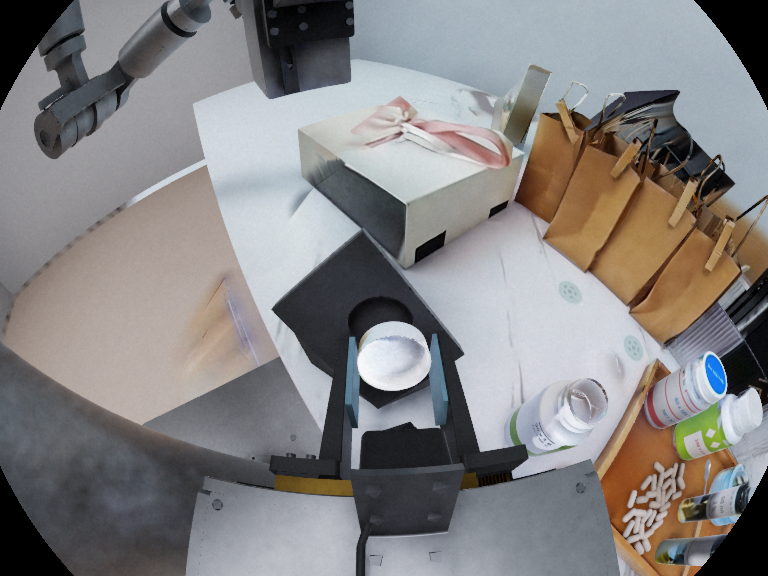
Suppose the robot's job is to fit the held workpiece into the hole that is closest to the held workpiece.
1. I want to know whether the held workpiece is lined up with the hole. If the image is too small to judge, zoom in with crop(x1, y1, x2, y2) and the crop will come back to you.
crop(300, 260, 440, 400)
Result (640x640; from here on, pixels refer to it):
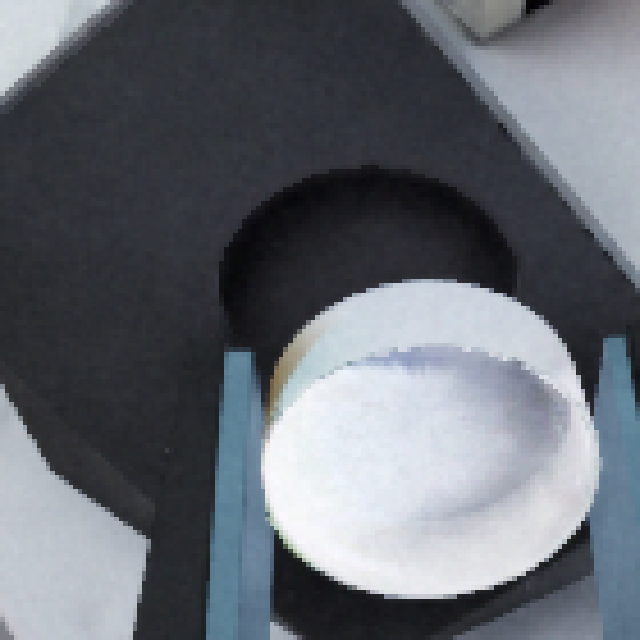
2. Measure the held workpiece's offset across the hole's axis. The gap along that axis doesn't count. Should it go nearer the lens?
Yes
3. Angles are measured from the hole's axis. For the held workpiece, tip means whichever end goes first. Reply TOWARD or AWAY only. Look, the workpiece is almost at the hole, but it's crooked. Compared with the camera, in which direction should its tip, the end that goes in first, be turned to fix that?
AWAY
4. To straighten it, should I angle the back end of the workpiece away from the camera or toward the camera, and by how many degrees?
Toward the camera, 6 degrees
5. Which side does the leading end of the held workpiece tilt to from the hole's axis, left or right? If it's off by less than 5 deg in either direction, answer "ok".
ok
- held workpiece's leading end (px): [424, 407]
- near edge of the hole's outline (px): [358, 166]
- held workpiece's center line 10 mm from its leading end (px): [428, 461]
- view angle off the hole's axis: 28 deg
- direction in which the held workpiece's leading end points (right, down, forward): [-0.02, -0.45, 0.89]
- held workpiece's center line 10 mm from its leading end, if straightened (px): [428, 453]
